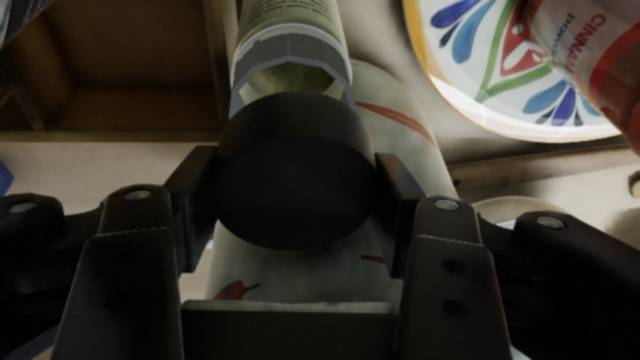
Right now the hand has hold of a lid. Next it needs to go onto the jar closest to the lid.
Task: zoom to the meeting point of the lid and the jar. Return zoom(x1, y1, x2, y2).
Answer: zoom(160, 0, 420, 260)
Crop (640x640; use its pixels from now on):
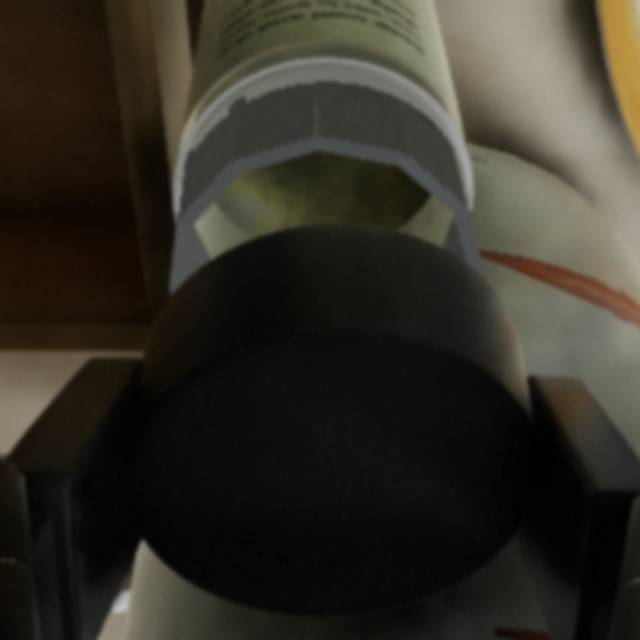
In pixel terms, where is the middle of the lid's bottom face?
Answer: (333, 386)
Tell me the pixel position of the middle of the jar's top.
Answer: (329, 283)
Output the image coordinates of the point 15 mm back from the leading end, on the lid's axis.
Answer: (335, 468)
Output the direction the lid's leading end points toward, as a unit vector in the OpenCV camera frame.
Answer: [-0.06, -0.70, 0.71]
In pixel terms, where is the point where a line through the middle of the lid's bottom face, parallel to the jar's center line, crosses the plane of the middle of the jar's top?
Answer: (331, 308)
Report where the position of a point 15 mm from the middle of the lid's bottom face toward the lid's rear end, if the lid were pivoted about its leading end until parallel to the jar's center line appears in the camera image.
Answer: (335, 468)
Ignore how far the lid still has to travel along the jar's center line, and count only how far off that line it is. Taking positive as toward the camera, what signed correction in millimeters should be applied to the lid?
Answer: +4.3 mm
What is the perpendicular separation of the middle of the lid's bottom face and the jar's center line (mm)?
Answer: 4.3
